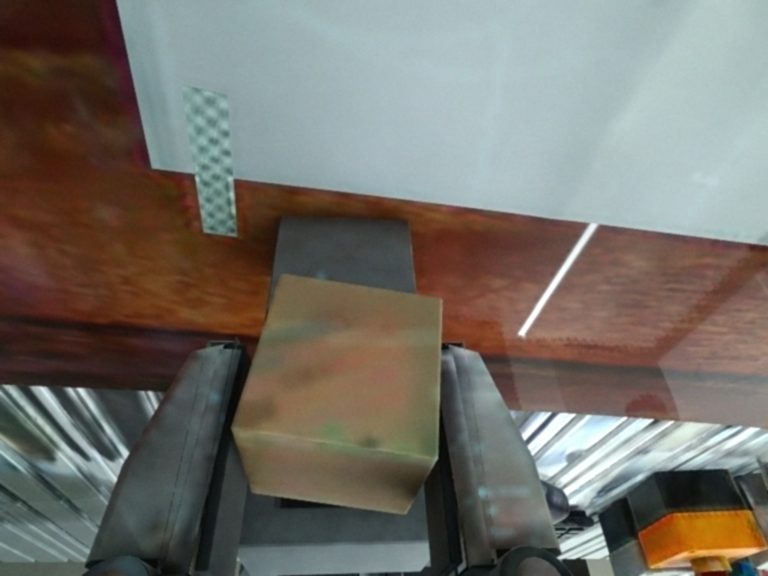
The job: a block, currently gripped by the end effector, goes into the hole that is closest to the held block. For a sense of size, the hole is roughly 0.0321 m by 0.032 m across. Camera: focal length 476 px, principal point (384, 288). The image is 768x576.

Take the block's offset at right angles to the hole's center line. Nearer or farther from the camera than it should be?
nearer

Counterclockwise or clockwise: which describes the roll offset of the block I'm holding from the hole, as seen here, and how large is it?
Clockwise, 8.0°.

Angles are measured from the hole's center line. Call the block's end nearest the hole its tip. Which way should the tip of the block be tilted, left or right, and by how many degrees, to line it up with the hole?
Right, 1.6 degrees

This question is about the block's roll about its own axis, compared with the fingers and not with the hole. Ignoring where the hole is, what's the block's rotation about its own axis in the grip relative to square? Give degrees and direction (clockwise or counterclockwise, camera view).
7.8° clockwise
